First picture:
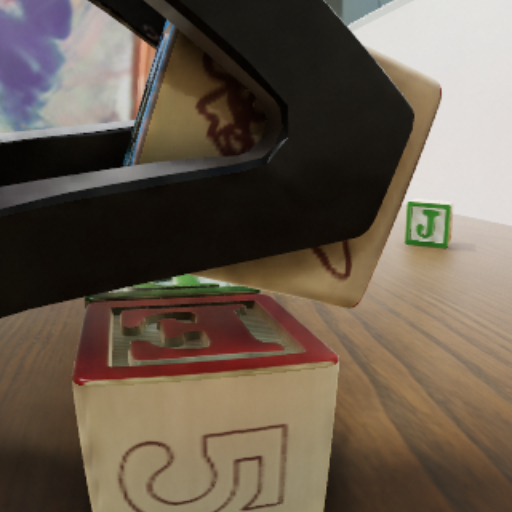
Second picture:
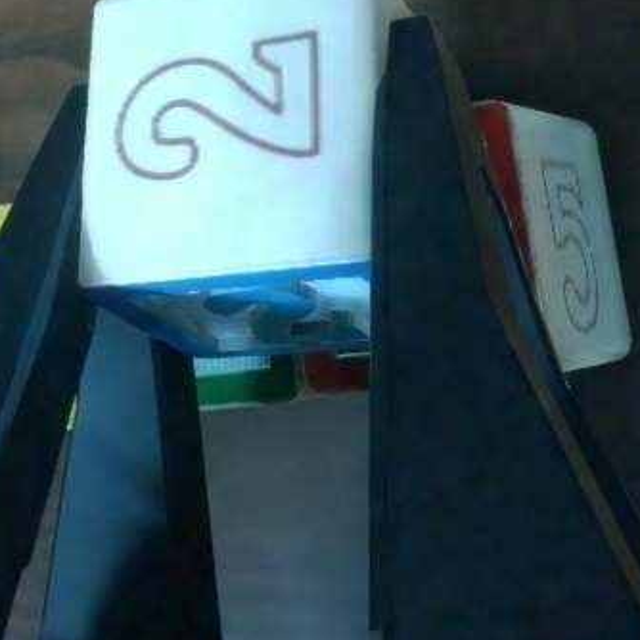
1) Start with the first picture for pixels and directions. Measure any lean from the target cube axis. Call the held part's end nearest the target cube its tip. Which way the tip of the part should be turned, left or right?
It should be turned to the right.
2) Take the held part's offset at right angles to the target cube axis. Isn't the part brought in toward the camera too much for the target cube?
No
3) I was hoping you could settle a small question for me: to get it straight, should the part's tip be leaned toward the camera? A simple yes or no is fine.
Yes
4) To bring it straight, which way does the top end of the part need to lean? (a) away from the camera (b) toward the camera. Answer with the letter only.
a
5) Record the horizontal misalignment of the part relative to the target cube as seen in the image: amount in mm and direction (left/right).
4 mm right
